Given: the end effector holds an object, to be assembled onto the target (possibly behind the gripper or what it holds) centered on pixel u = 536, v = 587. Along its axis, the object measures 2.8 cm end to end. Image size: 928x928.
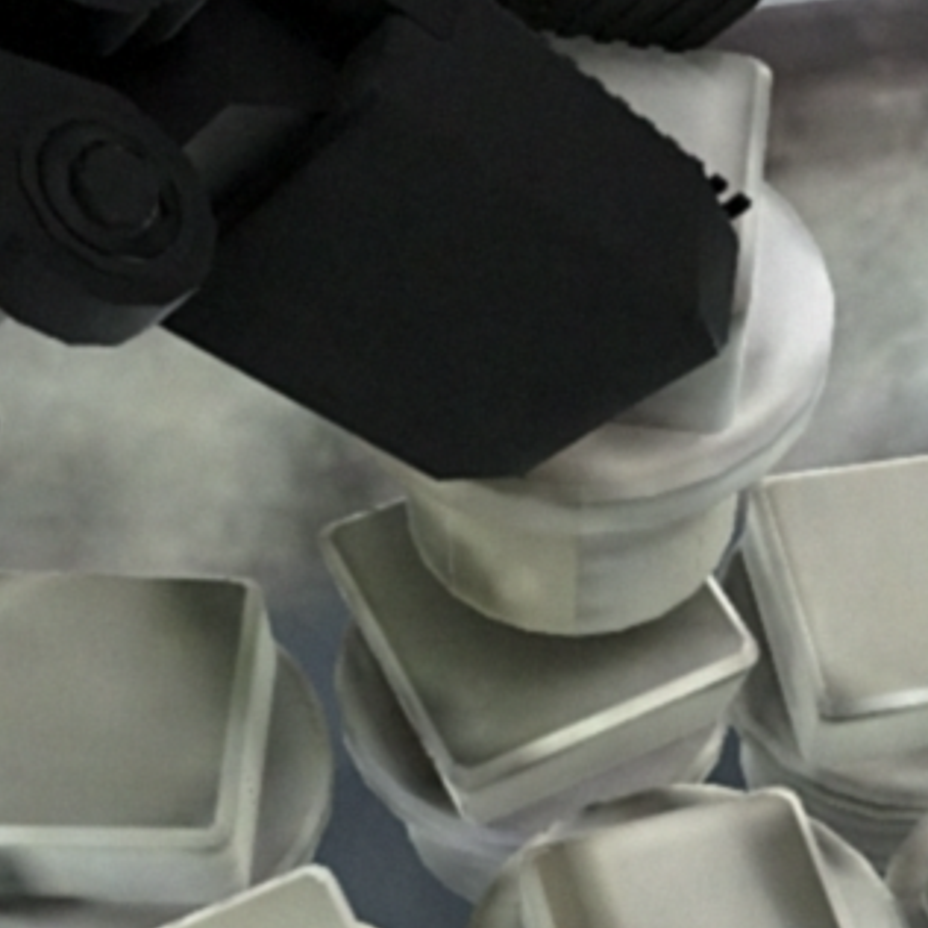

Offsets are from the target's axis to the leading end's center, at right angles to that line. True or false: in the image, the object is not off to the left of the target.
True

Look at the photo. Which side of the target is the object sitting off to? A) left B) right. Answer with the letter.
B

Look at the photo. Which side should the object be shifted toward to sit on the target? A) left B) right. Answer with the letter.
A

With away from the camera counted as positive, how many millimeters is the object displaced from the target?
2.4 mm

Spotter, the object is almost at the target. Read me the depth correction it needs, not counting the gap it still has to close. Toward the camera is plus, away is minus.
+2.4 mm

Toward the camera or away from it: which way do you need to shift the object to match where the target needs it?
Toward
